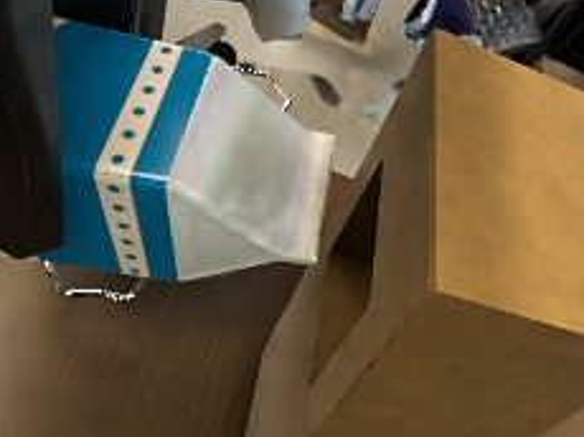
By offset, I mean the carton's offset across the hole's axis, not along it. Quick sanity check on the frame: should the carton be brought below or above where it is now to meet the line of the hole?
Below

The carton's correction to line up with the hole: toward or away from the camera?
Toward

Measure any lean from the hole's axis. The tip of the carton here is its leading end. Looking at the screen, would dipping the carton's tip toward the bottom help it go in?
Yes

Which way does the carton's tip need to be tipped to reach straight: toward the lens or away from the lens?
Away from the lens, by 6°.

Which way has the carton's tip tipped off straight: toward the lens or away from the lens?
Toward the lens, by 6°.
